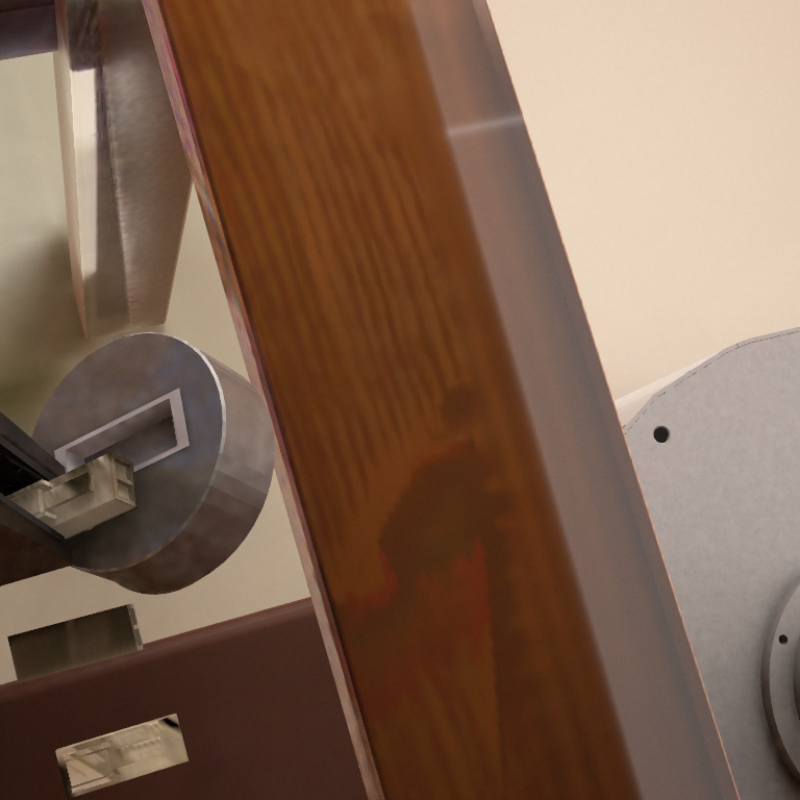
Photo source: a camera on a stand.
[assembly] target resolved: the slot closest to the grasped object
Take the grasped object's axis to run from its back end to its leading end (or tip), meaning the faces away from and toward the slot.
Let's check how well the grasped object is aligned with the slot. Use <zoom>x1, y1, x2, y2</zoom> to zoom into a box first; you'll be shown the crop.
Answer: <zoom>0, 300, 410, 710</zoom>
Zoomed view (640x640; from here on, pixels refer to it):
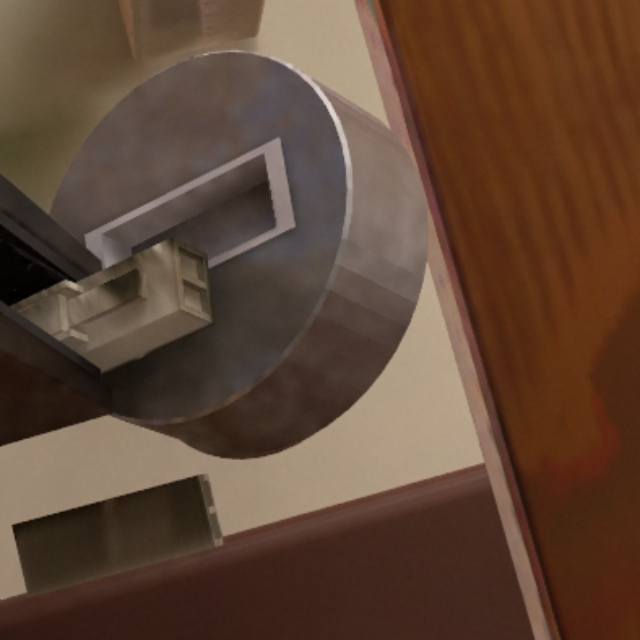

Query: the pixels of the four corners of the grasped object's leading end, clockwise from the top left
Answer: (49, 326), (206, 253), (215, 324), (55, 396)

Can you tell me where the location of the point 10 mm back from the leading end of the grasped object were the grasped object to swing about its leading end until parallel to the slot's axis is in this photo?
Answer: (81, 305)

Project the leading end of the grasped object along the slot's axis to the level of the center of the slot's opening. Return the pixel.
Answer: (141, 329)

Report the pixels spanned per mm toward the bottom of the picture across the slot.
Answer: 7.2

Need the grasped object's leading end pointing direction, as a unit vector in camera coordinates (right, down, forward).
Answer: [0.46, 0.34, 0.82]

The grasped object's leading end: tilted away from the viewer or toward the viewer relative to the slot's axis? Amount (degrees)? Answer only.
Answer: 0 deg

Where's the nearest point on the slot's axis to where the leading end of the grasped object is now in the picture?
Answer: (176, 225)

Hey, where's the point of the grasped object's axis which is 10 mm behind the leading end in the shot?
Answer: (81, 305)

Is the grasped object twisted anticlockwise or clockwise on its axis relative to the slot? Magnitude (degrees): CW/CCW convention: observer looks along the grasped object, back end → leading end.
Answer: clockwise, 1 deg

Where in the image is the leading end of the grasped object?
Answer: (130, 325)

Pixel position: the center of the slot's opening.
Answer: (186, 230)
